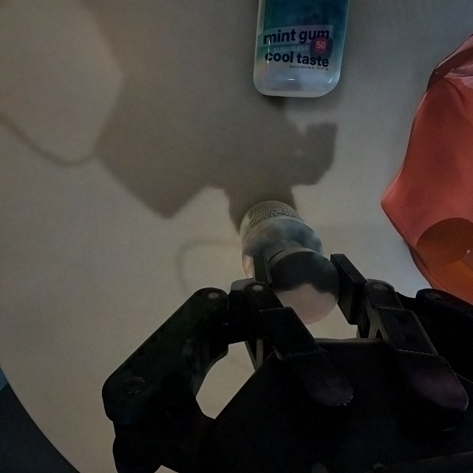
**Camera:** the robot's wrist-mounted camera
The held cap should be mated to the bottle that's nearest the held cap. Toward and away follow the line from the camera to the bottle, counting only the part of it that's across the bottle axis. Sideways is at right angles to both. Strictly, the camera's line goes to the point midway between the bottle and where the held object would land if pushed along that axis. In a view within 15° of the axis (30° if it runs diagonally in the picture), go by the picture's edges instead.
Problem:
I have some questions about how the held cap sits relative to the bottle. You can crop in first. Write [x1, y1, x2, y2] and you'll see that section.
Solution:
[220, 230, 330, 340]
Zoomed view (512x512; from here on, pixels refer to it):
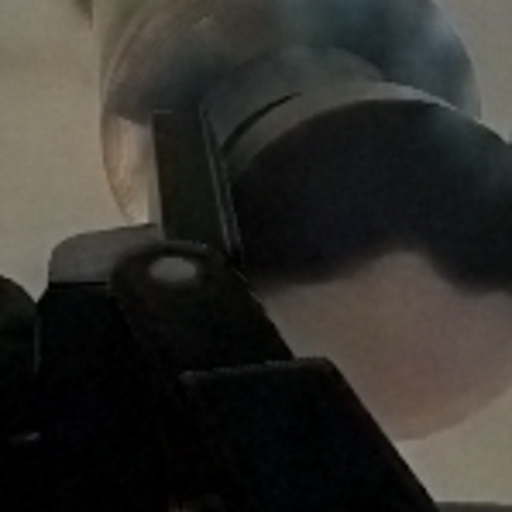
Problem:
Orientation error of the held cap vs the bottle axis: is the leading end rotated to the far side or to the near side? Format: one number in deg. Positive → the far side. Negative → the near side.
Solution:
11
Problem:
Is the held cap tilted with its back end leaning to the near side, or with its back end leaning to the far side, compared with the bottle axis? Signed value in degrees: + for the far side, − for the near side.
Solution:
-11
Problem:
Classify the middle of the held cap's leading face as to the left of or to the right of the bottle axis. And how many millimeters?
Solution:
right, 2.4 mm
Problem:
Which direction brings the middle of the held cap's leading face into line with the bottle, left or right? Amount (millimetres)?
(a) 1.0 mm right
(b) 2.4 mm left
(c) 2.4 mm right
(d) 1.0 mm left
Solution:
b
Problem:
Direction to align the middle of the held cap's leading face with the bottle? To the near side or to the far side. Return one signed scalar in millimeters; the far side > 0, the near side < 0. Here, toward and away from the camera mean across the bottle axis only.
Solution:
0.4
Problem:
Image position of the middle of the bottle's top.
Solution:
[321, 200]
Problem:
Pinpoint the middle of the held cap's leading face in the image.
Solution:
[362, 243]
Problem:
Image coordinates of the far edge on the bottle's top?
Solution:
[365, 296]
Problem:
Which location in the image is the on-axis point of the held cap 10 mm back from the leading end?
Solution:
[380, 266]
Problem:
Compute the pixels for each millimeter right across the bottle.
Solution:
7.7
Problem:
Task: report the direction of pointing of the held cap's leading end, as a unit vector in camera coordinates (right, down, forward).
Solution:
[0.01, -0.11, 0.99]
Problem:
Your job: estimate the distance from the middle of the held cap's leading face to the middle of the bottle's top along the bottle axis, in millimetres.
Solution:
15.3 mm
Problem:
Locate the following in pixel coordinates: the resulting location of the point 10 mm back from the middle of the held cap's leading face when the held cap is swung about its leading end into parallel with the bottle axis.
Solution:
[381, 283]
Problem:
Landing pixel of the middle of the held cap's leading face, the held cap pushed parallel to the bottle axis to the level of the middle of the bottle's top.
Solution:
[337, 190]
